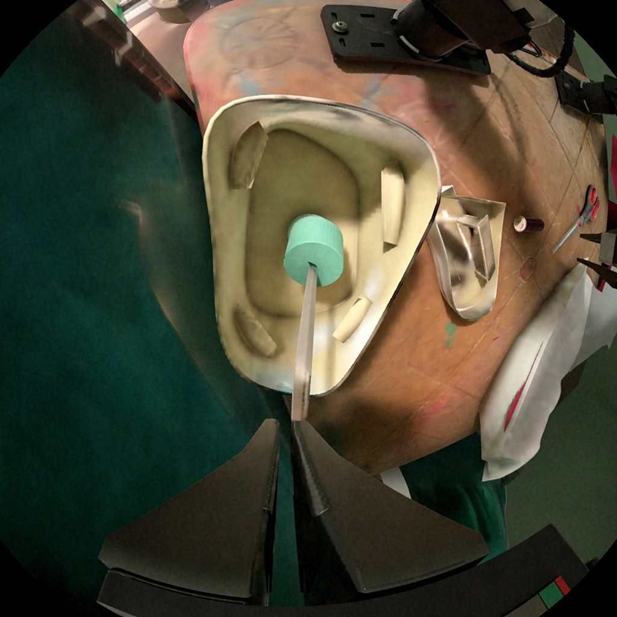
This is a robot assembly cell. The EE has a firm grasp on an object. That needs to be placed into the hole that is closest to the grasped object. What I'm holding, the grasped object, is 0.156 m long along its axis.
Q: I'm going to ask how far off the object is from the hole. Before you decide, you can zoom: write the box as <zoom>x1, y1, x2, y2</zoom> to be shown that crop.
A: <zoom>270, 220, 370, 320</zoom>
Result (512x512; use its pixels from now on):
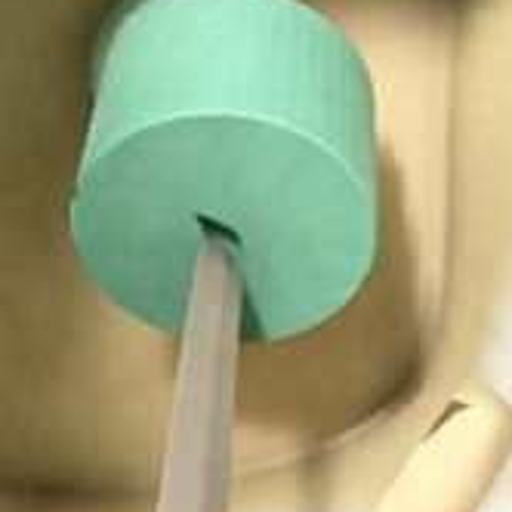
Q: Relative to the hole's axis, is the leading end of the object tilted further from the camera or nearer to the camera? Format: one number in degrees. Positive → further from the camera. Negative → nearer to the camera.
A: +12
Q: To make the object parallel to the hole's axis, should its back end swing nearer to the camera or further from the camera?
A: further
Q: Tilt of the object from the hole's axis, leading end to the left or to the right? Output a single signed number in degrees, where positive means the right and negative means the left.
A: -1
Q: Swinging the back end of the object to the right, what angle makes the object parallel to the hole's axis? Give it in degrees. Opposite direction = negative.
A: -1
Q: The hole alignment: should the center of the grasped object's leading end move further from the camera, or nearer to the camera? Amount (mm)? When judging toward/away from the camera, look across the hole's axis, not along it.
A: 2 mm nearer
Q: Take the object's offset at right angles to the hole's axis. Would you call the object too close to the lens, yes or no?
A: No
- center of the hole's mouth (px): (223, 237)
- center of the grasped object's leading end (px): (222, 252)
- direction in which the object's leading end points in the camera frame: [0.06, -0.62, 0.78]
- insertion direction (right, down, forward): [0.08, -0.76, 0.64]
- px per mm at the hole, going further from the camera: 5.1
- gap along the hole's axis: 1 mm
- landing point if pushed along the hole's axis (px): (222, 246)
